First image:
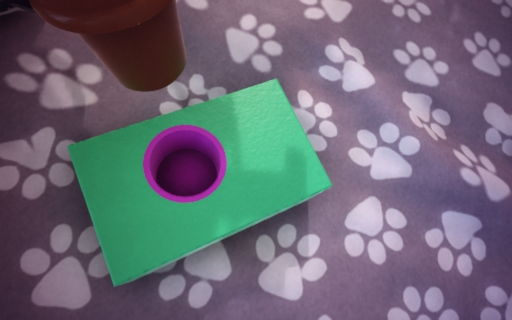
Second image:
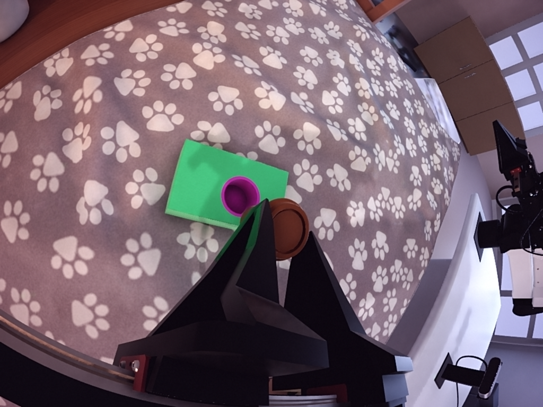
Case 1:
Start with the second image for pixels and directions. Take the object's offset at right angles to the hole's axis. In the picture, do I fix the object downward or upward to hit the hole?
Fix it upward in the picture.

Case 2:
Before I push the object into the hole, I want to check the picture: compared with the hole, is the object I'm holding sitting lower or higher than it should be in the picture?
lower

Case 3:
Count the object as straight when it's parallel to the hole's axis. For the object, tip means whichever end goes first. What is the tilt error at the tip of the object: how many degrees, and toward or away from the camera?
2° toward the camera

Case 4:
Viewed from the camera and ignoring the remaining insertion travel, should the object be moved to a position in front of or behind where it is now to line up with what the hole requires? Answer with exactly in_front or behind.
behind

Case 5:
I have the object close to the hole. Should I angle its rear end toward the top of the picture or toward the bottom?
Top

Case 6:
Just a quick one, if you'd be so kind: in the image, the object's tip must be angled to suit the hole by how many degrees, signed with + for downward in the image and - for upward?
+13°
